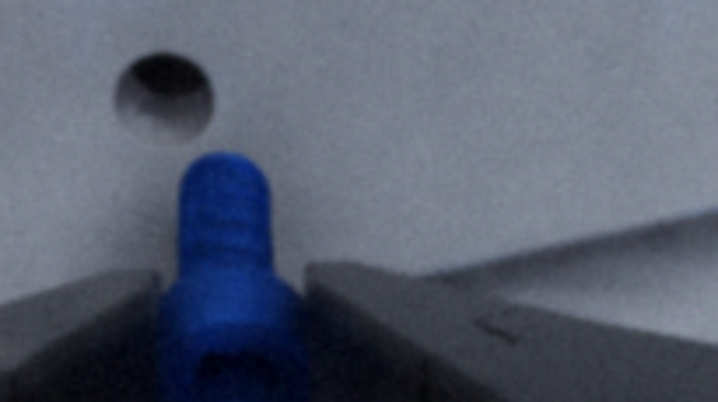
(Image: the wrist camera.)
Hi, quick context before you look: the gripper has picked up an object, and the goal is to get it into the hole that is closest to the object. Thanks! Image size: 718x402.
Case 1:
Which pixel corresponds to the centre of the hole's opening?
x=163, y=101
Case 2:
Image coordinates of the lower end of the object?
x=224, y=189
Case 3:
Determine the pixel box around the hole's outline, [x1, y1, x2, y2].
[114, 54, 212, 148]
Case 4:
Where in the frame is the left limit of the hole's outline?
x=114, y=94
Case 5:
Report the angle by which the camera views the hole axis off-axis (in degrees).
20 deg
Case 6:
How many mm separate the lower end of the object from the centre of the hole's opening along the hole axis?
8.4 mm
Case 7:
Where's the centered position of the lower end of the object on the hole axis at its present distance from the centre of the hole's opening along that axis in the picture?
x=157, y=134
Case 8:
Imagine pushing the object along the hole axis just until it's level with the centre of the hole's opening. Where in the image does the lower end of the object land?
x=228, y=154
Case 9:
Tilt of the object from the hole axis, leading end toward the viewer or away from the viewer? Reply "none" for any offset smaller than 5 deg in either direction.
toward
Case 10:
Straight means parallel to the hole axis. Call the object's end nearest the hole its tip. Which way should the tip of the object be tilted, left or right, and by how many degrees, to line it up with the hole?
Right, 5 degrees
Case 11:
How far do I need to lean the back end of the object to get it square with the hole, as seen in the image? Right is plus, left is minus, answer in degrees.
-5°
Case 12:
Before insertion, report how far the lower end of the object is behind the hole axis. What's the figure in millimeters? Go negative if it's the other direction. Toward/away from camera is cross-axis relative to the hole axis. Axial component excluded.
4.2
